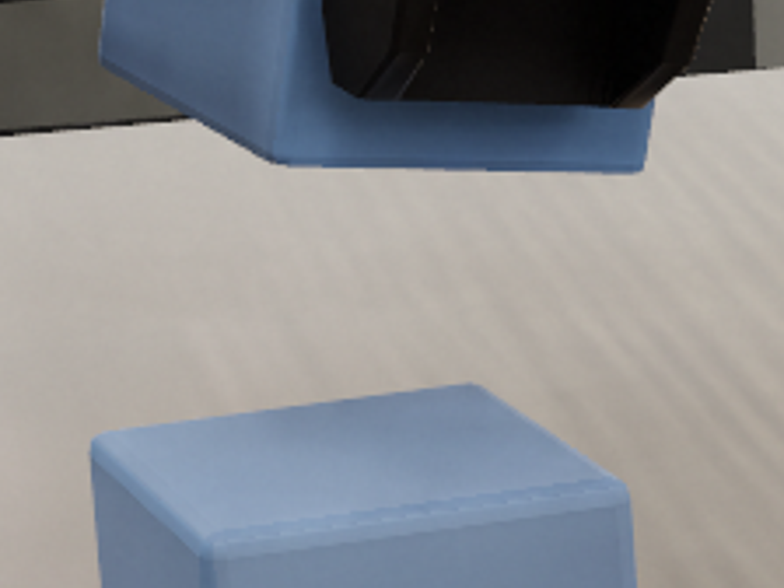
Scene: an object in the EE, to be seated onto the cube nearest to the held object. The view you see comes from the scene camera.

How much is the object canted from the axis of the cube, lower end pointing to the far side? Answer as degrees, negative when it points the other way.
0
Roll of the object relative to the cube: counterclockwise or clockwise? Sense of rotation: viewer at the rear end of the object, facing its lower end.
counterclockwise
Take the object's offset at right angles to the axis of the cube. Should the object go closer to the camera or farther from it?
Closer
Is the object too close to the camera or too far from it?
Too far
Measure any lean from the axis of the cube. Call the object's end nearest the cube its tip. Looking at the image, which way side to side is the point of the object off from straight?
Left
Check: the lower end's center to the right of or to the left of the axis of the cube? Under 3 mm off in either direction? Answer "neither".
neither
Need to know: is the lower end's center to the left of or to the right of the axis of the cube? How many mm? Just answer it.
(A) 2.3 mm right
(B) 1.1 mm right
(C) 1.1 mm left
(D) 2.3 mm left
A
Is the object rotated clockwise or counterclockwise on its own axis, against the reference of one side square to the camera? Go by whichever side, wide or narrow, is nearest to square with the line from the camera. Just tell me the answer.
counterclockwise
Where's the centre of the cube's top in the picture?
(350, 452)
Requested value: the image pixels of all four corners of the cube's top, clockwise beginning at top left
(82, 428), (485, 374), (634, 477), (199, 538)
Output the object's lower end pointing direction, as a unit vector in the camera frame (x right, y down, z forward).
[-0.13, 0.95, 0.27]
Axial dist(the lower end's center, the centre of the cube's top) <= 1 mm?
no
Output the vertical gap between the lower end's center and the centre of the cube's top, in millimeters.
19.4 mm
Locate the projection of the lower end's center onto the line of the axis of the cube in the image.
(334, 166)
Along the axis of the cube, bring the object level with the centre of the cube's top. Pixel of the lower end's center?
(381, 392)
